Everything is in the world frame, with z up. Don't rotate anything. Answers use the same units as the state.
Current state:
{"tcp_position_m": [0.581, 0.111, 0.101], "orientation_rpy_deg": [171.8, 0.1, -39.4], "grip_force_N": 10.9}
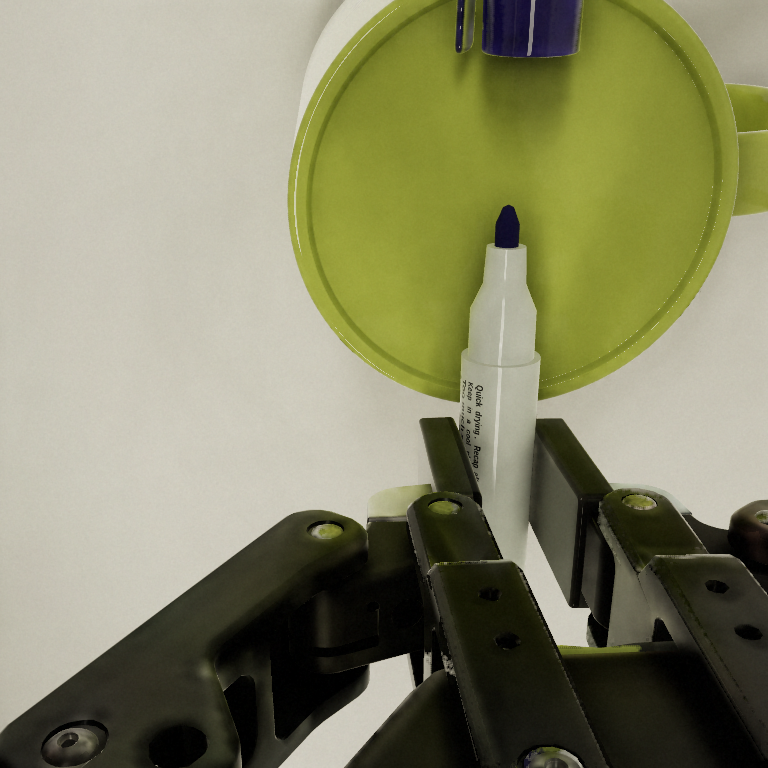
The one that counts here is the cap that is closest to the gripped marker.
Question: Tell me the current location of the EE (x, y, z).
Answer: [0.581, 0.111, 0.101]
